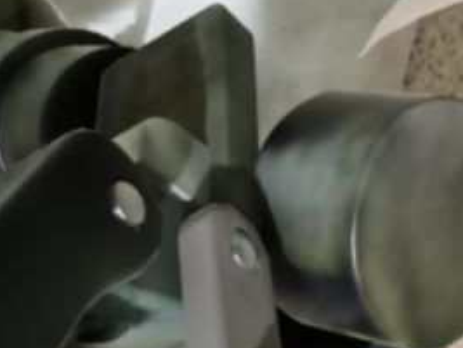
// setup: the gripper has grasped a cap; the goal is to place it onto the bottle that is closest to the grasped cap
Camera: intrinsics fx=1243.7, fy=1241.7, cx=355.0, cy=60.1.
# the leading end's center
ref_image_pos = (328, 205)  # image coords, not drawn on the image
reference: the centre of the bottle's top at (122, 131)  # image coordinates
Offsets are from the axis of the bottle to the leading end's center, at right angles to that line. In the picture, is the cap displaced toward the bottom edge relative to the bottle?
Yes
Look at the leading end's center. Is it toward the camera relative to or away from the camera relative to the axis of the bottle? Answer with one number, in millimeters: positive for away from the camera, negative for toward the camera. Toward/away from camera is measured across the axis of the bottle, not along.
+13.8
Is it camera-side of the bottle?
No.
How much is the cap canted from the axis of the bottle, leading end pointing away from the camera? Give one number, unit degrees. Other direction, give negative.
-10.6
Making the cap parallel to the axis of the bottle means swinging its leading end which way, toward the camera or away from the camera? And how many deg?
10.6 degrees away
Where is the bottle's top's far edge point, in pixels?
(197, 143)
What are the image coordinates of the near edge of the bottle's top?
(41, 117)
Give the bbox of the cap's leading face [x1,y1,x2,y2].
[239, 89, 405, 322]
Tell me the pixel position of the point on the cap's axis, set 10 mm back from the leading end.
(386, 215)
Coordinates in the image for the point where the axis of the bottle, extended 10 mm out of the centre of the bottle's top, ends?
(153, 135)
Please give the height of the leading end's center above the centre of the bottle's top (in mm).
34.4
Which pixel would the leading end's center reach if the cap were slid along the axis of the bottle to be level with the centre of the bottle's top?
(198, 182)
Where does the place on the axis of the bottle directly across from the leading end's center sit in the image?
(244, 146)
